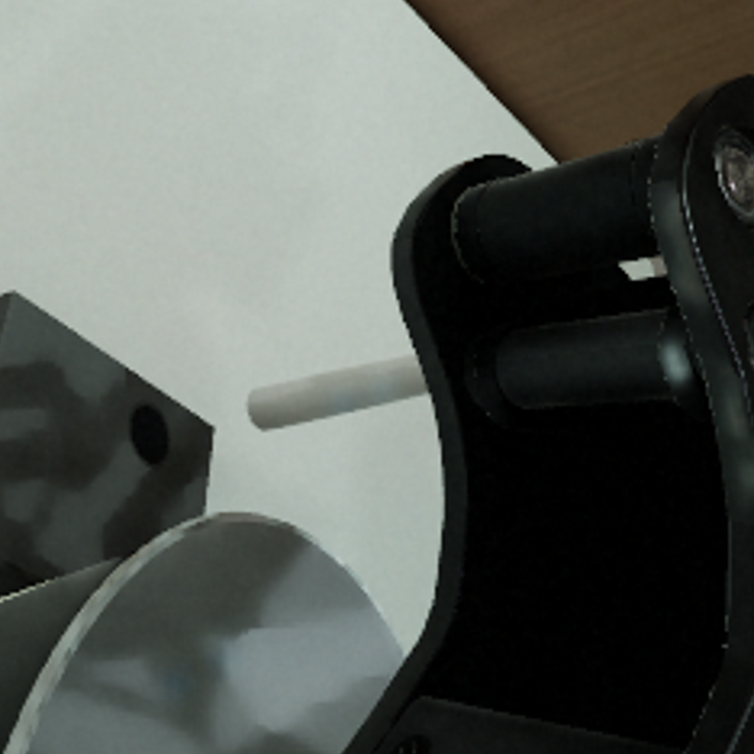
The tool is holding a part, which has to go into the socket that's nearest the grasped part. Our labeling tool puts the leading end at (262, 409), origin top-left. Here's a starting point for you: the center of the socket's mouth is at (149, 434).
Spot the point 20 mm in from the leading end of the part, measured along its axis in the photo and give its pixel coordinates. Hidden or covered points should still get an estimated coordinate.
(342, 391)

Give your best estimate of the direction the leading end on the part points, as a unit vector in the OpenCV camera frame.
[-0.68, 0.31, 0.66]

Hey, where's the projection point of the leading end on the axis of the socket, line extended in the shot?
(245, 412)

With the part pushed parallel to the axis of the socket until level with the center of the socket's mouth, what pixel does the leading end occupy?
(167, 431)

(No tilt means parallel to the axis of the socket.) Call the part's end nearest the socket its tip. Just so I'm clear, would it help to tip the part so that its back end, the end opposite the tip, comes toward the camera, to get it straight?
No

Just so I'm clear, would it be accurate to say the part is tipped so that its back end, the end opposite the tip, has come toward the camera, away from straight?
Yes

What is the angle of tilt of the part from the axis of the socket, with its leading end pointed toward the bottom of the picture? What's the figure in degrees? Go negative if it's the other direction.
0

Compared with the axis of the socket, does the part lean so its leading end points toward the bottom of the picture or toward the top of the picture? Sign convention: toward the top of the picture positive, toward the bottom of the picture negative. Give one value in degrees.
0

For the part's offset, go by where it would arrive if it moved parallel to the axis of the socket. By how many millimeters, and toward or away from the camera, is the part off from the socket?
5.4 mm away from the camera.

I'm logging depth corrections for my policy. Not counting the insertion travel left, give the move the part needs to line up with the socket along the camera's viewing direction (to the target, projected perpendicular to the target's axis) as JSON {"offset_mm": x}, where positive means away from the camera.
{"offset_mm": -5.4}

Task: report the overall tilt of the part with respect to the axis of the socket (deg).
15
